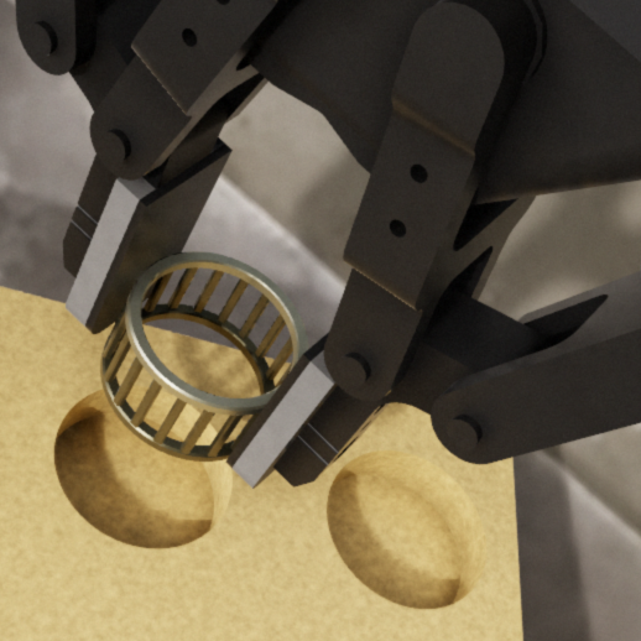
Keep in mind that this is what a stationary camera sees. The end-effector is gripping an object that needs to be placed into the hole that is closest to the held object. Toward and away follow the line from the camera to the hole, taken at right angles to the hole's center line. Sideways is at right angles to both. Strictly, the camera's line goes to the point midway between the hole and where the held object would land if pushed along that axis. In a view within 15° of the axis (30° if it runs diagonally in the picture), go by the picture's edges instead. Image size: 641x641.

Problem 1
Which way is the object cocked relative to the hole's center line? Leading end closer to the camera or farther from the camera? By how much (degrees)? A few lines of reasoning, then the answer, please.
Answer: Leading end at (187, 383)
10 mm back along its center line: (205, 353)
If it were straight, that would be at (205, 354)
The difference has a component of 1.0 px farther from the camera
At about 4.38 px/mm, that's 1.0 / 4.38 = 0.2 mm
Its back end leans asin(0.2 / 10) = 1° that way, so its leading end points closer to the camera
Answer: Closer, 1°
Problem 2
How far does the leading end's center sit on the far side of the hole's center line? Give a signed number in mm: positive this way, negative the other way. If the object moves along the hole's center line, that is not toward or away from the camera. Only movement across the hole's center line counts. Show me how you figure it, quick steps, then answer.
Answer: Leading end at (187, 383), hole at (145, 464)
Gap along the axis ≈ 16.4 mm
Pushed straight in, it lands at (160, 428)
Its miss has a component of 39.3 px farther from the camera
Scale that way ≈ 4.3 px/mm
Offset = 39.3 / 4.3 = 9.1 mm
Answer: 9.1
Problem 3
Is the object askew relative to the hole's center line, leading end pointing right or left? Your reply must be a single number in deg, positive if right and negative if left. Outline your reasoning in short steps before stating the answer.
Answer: Leading end at (187, 383)
10 mm back along its center line: (205, 353)
If it were straight, that would be at (205, 354)
The difference has a component of 0.1 px right
At about 5.64 px/mm, that's 0.1 / 5.64 = 0.0 mm
Its back end leans asin(0.0 / 10) = 0° that way
Answer: 0
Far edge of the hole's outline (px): (183, 400)
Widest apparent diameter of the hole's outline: 186 px
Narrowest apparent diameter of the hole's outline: 154 px
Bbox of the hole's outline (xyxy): [54, 385, 232, 548]
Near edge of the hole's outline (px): (103, 533)
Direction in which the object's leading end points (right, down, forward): [-0.34, 0.50, 0.80]
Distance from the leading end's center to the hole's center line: 9.2 mm
